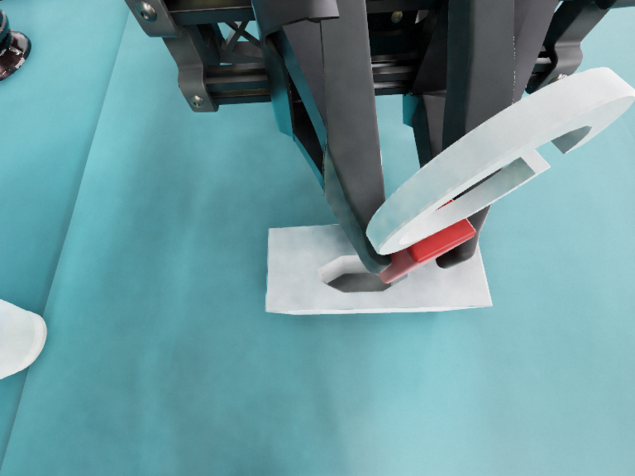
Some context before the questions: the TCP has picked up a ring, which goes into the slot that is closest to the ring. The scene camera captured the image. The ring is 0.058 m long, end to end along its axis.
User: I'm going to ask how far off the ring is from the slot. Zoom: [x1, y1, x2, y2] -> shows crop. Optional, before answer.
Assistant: [320, 20, 630, 330]
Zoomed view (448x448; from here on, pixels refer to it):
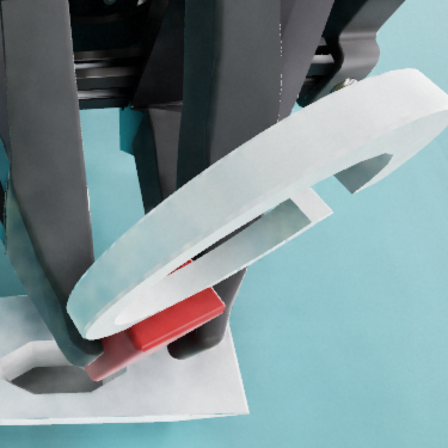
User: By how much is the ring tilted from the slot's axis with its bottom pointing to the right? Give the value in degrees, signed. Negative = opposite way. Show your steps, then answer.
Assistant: Bottom at (108, 345)
50 mm back along its center line: (276, 191)
If it were straight, that would be at (214, 196)
The difference has a component of 63.4 px to the right
At about 14.02 px/mm, that's 63.4 / 14.02 = 4.5 mm
Its top leans asin(4.5 / 50) = 5° that way, so its bottom points to the left
So: -5
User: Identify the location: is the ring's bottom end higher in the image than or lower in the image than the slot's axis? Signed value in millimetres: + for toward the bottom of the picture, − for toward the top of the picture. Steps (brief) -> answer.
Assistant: Bottom at (108, 345), slot at (60, 366)
Gap along the axis ≈ 7.7 mm
Pushed straight in, it lands at (102, 352)
Its miss has a component of 12.2 px toward the top of the picture
Scale that way ≈ 4.37 px/mm
Offset = 12.2 / 4.37 = 2.8 mm
So: -2.8
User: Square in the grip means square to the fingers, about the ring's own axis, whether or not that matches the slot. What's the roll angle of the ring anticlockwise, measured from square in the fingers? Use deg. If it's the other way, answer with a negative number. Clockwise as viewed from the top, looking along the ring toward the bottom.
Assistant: 24
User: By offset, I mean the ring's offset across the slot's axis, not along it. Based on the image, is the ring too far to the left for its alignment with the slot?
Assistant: No
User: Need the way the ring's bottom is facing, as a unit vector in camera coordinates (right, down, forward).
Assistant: [0.03, 0.31, 0.95]
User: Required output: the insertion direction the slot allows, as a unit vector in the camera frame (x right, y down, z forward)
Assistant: [0.12, 0.31, 0.94]
